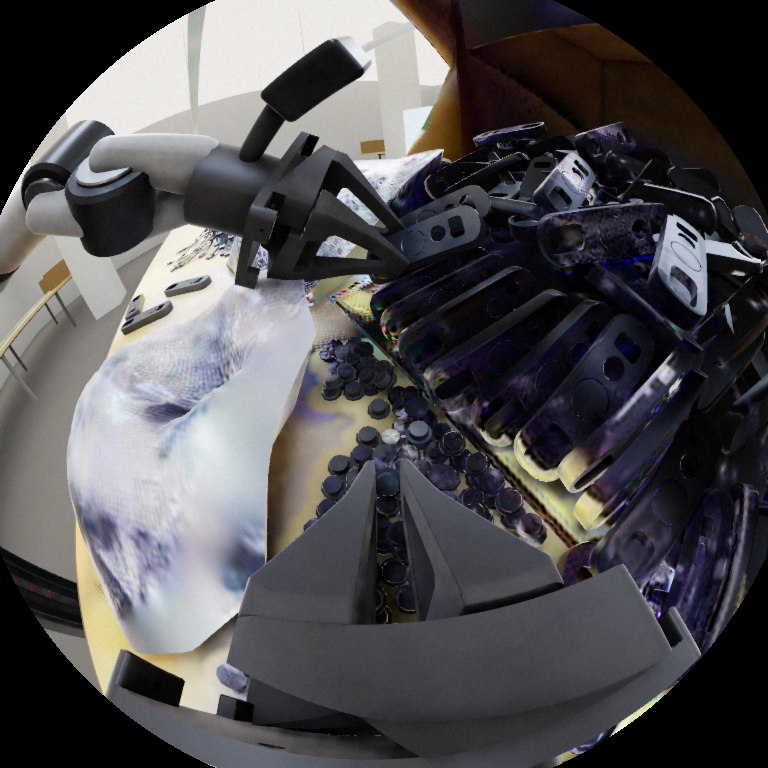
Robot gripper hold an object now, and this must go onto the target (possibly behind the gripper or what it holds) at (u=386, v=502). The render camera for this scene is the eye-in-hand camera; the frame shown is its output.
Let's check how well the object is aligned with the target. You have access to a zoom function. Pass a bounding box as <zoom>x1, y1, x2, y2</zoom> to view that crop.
<zoom>350, 430, 450, 530</zoom>
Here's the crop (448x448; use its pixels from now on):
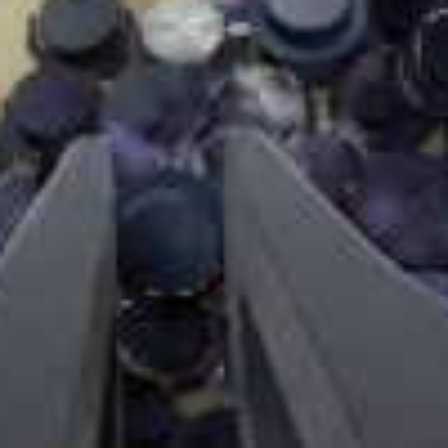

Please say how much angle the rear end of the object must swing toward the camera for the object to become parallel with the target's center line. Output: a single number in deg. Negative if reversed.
-36.8

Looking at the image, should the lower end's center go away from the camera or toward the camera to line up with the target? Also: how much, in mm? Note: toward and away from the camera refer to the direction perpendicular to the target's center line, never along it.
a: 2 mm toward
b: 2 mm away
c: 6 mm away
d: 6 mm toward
d

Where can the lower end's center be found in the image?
x=168, y=235

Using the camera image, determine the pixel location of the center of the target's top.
x=164, y=324

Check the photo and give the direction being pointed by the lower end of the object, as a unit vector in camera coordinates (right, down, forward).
[-0.03, 0.12, 0.99]

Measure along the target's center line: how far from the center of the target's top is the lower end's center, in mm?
7 mm

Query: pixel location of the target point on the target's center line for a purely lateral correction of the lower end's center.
x=159, y=301

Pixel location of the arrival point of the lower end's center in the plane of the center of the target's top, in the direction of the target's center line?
x=173, y=261
